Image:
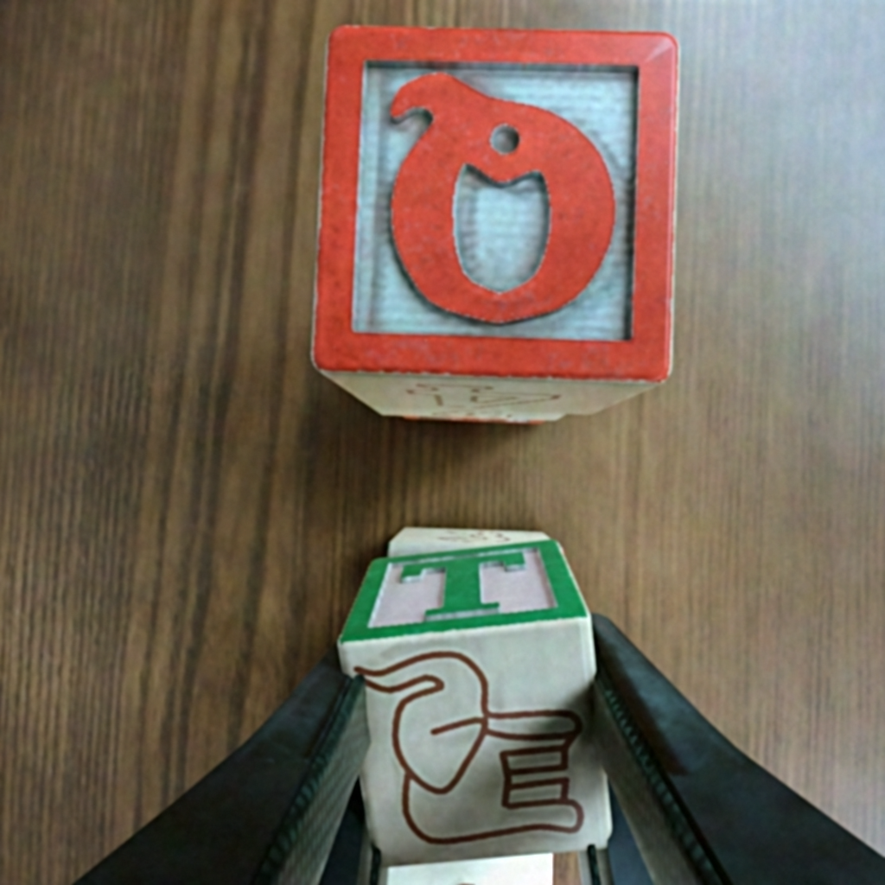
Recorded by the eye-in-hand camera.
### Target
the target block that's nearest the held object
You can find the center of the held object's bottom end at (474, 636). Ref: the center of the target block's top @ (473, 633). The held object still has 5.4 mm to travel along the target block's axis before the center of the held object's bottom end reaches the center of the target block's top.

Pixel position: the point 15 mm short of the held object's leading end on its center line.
(475, 684)

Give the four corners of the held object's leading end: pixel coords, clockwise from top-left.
(370, 557), (556, 536), (575, 712), (397, 730)

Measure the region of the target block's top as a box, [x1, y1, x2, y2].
[380, 542, 565, 727]

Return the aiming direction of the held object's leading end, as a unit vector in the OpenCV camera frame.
[0.03, -0.16, 0.99]

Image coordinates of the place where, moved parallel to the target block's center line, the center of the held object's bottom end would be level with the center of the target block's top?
(474, 628)

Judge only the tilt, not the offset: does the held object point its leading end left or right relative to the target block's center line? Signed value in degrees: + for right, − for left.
0

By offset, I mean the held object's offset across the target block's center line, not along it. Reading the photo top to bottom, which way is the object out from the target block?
Toward the top

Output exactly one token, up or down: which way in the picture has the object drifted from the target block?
up

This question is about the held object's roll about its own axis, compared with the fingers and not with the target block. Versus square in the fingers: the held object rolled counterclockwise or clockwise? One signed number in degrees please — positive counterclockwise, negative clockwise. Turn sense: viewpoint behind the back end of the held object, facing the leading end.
6

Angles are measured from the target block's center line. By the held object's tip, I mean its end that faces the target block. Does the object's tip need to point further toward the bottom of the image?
Yes

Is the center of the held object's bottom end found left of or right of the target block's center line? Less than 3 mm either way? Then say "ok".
ok

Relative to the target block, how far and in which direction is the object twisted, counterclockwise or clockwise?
It's twisted 9° counterclockwise.

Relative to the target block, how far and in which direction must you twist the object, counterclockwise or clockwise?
Twist it 9° clockwise.
